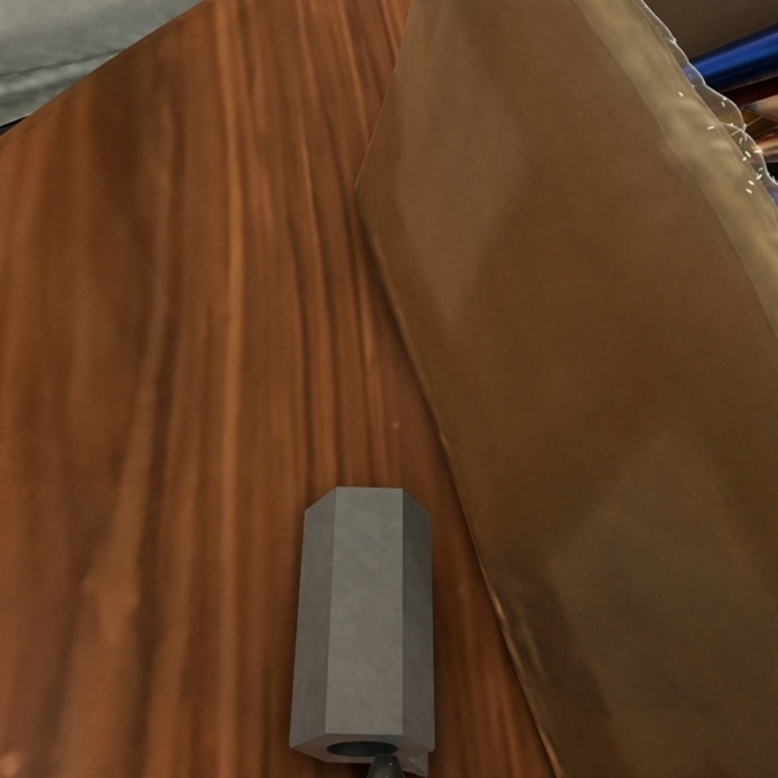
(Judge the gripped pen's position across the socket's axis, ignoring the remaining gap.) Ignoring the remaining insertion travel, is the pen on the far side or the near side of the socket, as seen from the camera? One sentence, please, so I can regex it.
It is on the near side.
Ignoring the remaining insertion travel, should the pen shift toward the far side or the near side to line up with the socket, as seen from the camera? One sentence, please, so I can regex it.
It should shift toward the far side.
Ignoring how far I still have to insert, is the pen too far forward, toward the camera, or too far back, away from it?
It's too far forward.
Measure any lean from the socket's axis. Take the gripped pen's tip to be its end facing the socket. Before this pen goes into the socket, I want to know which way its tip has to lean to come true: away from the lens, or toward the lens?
Away from the lens
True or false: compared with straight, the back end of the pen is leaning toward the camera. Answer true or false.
false
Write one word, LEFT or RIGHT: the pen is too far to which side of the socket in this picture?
RIGHT
